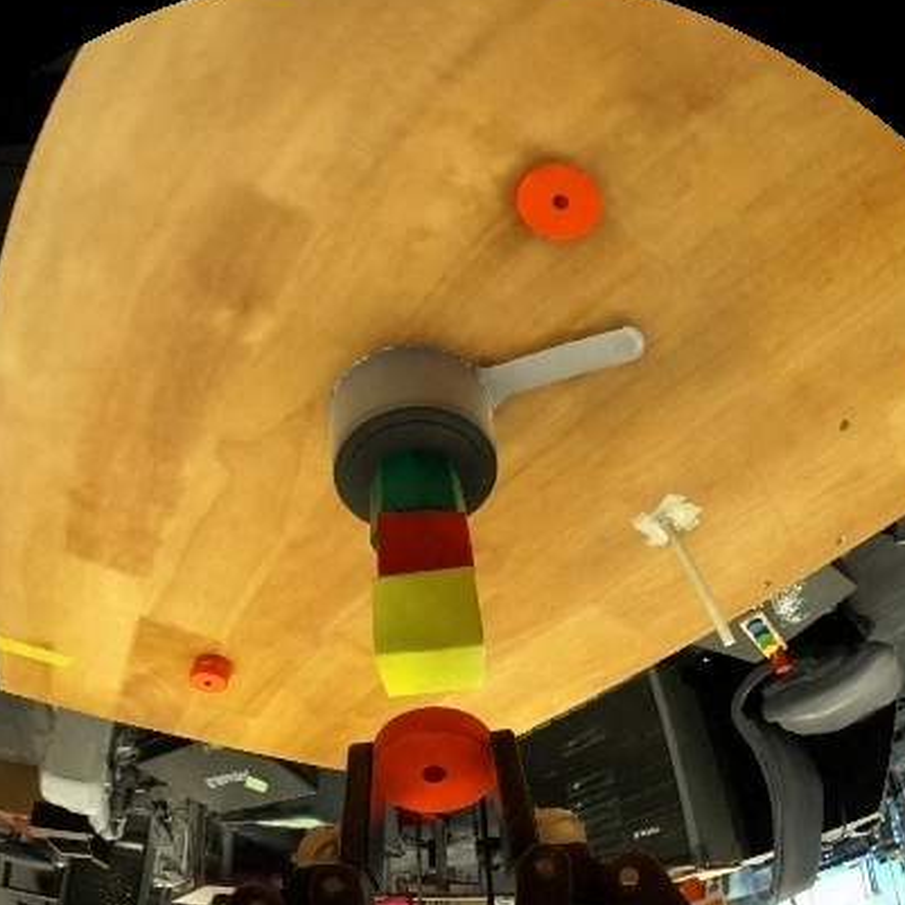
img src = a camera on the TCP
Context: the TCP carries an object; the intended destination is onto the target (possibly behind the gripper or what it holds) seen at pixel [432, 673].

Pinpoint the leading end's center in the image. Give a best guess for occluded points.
(433, 749)

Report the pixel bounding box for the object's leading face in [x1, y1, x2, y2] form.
[372, 704, 494, 788]

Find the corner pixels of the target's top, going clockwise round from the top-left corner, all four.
(373, 656), (485, 644), (484, 688), (387, 699)

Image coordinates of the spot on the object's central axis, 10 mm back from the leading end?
(435, 775)

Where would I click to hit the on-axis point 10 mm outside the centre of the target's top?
(435, 701)

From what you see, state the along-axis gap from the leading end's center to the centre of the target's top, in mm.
27.3 mm

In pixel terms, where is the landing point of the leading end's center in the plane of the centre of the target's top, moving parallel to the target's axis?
(427, 670)

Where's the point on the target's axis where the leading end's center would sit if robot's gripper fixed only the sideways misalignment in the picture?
(439, 752)

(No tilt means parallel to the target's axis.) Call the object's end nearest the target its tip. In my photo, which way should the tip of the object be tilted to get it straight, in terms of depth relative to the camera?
Toward the camera

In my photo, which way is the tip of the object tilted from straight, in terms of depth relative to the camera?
Away from the camera

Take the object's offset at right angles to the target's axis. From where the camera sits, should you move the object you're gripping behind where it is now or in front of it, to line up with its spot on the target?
Behind

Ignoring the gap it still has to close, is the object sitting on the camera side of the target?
Yes

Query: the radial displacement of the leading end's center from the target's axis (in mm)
2.8 mm
